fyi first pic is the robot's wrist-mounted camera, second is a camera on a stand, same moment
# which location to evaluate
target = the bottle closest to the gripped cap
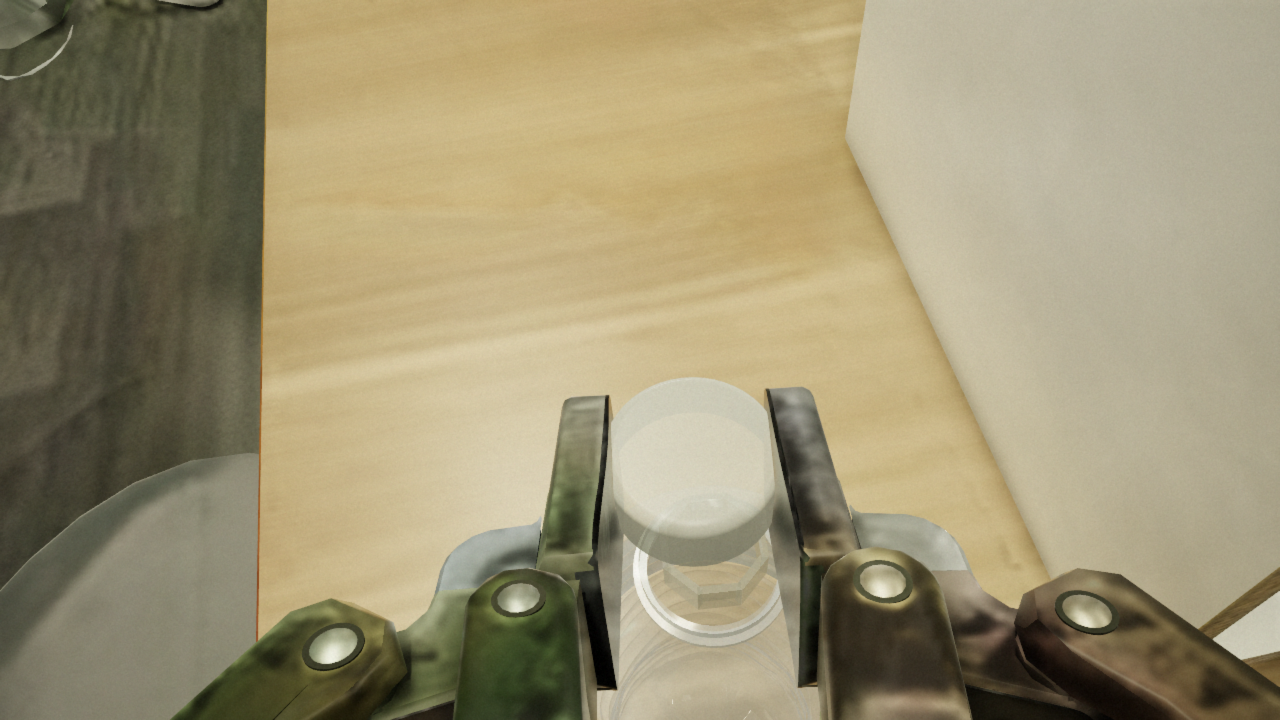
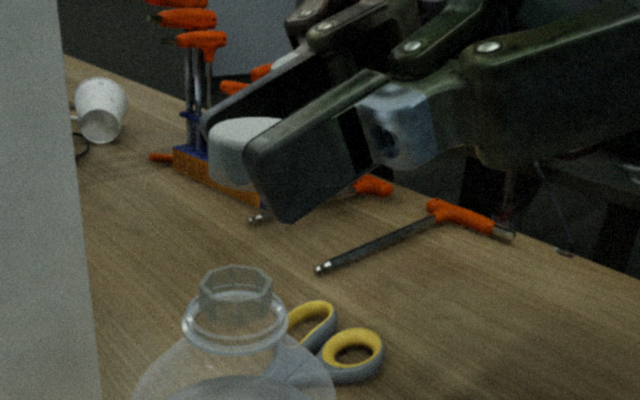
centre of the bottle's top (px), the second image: x=236, y=282
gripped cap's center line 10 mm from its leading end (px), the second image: x=260, y=134
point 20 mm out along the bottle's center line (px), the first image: x=713, y=492
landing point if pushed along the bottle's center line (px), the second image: x=257, y=283

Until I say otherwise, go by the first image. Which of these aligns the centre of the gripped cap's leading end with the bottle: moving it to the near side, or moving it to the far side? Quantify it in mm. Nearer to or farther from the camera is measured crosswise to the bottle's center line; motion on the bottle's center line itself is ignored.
5.0 mm to the far side

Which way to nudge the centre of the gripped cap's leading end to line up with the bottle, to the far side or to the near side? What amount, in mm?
5.0 mm to the far side

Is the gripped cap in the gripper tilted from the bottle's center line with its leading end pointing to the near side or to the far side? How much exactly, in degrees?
1° to the near side
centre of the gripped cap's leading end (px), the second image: x=259, y=172
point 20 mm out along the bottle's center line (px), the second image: x=236, y=216
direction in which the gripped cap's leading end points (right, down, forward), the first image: [0.07, 0.56, 0.82]
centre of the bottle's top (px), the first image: x=713, y=541
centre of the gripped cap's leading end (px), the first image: x=693, y=485
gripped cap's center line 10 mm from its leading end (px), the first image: x=692, y=452
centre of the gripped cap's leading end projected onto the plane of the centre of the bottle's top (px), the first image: x=696, y=568

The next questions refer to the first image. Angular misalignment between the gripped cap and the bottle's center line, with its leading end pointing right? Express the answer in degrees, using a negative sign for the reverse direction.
+1

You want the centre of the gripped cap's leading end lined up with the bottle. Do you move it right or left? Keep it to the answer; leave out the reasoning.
right

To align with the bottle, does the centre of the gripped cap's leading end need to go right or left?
right

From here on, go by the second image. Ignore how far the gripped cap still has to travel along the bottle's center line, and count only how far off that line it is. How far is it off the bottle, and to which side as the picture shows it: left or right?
5.8 mm to the right

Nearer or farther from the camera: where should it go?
farther

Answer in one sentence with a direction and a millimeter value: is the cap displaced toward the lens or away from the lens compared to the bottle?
It is displaced 0.9 mm toward the lens.

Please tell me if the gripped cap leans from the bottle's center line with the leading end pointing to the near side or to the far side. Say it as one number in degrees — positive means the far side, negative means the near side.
+1

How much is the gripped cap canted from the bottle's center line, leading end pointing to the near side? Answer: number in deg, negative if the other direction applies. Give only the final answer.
-1
